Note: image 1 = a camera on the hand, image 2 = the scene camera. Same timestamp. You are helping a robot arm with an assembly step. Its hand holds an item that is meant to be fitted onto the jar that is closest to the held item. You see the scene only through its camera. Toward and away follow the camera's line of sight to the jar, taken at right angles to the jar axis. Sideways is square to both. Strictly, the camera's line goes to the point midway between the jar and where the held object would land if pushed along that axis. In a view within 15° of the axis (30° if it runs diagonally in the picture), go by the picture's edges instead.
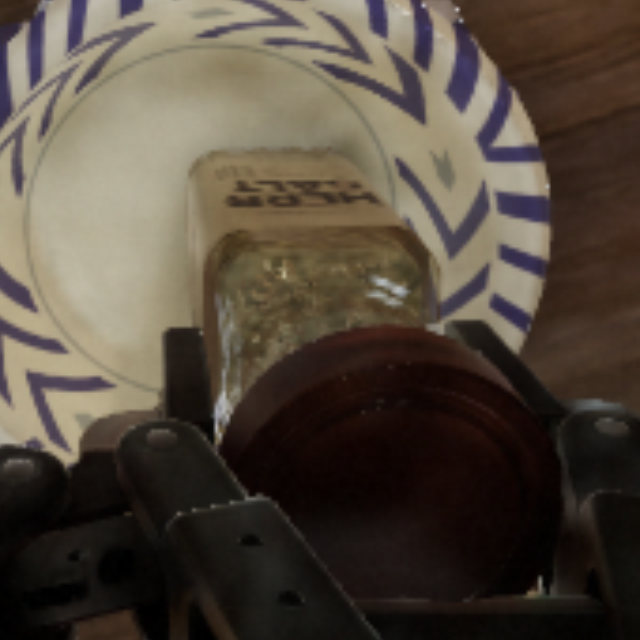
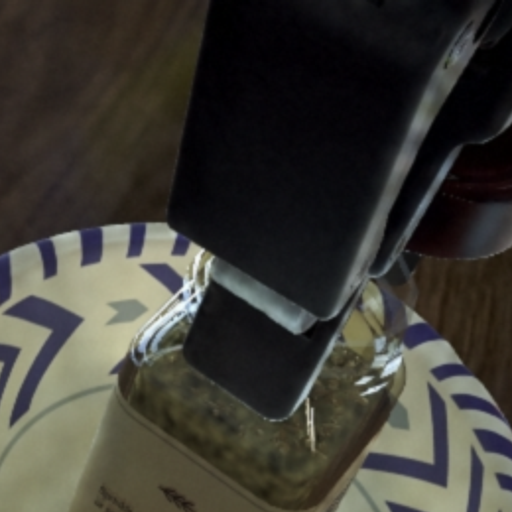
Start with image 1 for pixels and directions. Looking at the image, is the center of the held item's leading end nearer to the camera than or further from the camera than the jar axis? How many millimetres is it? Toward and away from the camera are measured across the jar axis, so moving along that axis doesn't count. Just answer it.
nearer, 6 mm
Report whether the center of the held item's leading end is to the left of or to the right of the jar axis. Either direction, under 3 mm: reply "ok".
ok
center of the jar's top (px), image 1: (349, 413)
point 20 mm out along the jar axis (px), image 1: (379, 479)
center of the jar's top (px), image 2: (315, 267)
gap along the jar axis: 25 mm
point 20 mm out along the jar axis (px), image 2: (358, 182)
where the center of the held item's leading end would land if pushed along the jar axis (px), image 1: (333, 385)
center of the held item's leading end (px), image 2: (404, 167)
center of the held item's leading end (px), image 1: (371, 467)
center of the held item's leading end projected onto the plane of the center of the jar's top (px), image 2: (348, 276)
